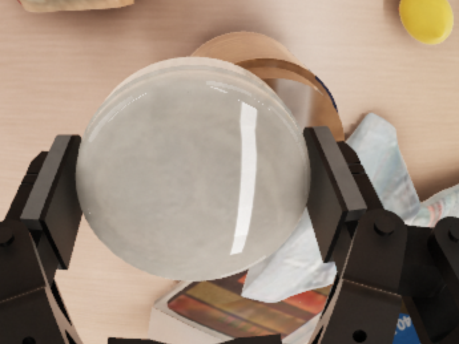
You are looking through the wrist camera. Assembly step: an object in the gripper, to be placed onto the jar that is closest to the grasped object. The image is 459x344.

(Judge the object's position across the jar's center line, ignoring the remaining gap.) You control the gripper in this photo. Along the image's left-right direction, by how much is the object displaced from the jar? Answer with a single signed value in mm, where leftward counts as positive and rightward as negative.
+25.0 mm
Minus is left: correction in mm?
25.0 mm
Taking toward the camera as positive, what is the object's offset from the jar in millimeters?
11.5 mm
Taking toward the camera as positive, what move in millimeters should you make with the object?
-11.5 mm
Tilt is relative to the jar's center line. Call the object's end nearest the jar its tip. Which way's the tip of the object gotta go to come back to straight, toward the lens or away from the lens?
Toward
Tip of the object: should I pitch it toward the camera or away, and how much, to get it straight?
Toward, 6°
